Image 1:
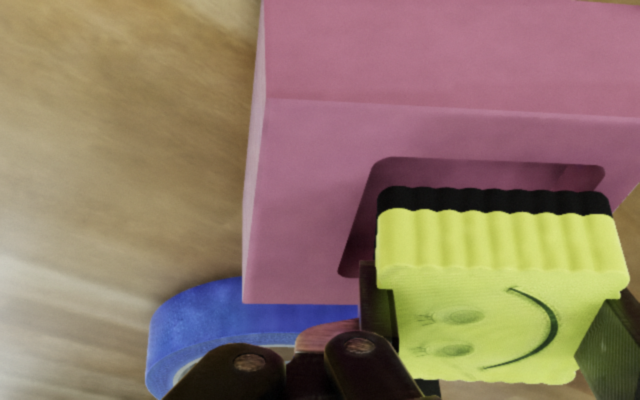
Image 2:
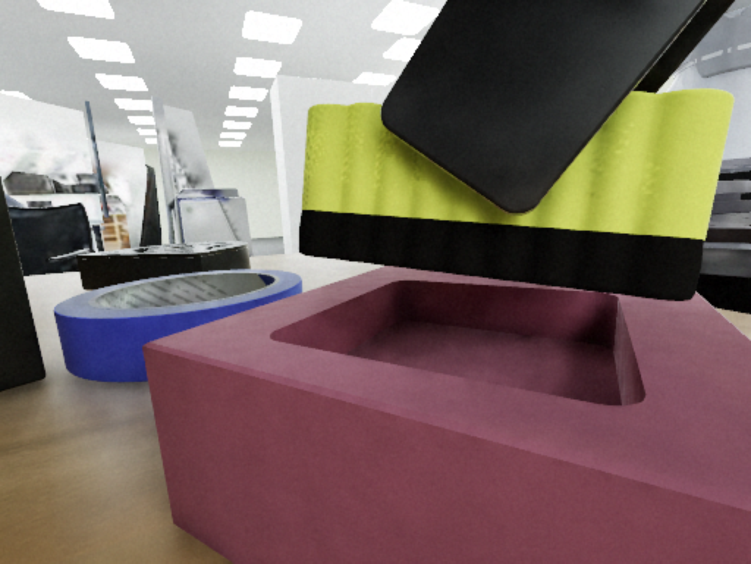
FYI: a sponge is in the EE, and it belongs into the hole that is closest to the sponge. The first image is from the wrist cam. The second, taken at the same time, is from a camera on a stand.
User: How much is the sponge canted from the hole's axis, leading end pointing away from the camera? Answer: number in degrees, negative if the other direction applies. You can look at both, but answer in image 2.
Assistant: -5
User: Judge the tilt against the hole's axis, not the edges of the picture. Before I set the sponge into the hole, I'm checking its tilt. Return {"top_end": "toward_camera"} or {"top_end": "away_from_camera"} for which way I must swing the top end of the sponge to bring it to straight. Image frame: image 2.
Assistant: {"top_end": "toward_camera"}
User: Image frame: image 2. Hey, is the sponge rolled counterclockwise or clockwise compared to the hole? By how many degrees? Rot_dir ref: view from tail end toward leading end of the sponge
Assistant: 9 degrees counterclockwise
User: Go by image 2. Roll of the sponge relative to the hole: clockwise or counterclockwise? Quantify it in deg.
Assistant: 9 degrees counterclockwise
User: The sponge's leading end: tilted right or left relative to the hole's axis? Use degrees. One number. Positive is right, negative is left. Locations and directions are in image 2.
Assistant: -7
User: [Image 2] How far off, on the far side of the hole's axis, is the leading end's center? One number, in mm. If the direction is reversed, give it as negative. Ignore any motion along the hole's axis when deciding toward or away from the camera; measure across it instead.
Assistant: -2.4
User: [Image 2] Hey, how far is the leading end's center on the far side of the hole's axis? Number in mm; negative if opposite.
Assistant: -2.4
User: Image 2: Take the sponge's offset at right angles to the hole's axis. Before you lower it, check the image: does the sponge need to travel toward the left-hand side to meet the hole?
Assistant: Yes
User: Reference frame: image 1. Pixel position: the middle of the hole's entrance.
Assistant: [459, 227]
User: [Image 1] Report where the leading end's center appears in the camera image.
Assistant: [476, 255]
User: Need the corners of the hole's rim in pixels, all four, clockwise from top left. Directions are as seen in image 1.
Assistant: [375, 155], [613, 165], [522, 280], [334, 278]
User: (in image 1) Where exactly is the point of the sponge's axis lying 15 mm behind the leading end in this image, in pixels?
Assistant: [482, 308]
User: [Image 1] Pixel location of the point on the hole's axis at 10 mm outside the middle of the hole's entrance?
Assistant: [466, 261]
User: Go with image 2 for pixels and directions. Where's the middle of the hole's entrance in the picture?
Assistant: [461, 312]
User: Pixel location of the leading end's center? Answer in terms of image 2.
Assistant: [477, 265]
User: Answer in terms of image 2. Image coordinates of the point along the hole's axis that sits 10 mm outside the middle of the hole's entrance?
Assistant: [461, 263]
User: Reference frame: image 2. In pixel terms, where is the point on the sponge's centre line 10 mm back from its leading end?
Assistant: [484, 211]
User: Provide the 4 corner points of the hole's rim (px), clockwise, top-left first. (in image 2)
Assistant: [257, 337], [398, 279], [617, 293], [652, 414]
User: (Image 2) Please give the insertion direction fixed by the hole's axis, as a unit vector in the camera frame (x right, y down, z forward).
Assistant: [0.04, 0.98, 0.20]
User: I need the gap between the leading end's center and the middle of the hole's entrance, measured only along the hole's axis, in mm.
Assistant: 10.1
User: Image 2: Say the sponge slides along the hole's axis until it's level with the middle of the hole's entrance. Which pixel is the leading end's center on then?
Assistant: [476, 316]
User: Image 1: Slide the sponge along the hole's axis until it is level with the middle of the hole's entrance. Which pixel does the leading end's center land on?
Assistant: [469, 220]
